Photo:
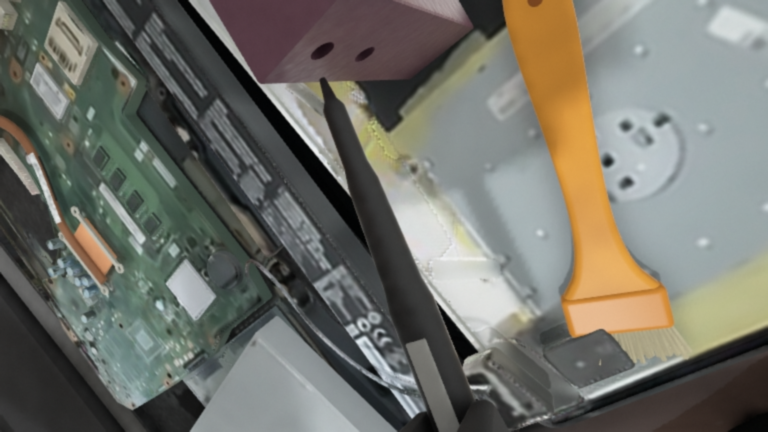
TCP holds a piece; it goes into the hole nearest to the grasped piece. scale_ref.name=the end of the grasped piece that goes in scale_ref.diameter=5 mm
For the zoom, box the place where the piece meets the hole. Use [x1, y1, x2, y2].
[210, 0, 450, 240]
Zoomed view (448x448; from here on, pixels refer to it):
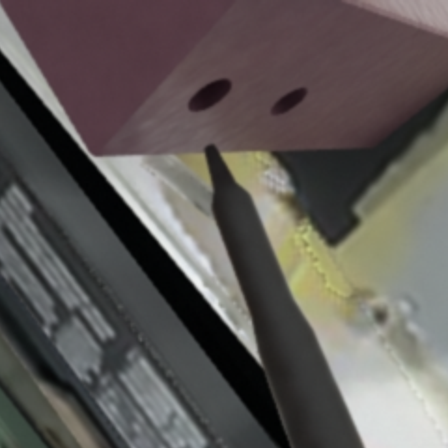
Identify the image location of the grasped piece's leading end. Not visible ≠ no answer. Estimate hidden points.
x=209, y=147
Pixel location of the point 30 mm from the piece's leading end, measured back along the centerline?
x=305, y=391
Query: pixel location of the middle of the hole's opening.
x=209, y=95
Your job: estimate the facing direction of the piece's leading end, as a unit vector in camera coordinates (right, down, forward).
[-0.37, -0.92, 0.12]
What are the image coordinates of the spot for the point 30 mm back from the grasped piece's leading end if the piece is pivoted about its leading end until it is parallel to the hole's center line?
x=345, y=375
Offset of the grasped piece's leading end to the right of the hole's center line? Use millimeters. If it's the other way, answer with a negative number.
-3
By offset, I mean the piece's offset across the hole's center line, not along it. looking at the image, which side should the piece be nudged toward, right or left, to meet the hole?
right
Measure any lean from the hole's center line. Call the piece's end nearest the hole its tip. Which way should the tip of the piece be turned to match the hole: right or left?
Left
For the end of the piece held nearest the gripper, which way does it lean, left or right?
left
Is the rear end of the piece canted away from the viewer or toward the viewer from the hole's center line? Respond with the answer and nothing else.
toward
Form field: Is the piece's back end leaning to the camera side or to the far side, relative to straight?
The back end leans 9.4° to the camera side.
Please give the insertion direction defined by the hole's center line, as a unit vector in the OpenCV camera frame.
[-0.51, -0.86, -0.03]
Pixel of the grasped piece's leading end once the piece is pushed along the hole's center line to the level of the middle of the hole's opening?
x=187, y=110
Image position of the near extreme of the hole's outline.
x=204, y=85
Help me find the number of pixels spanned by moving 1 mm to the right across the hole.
8.9
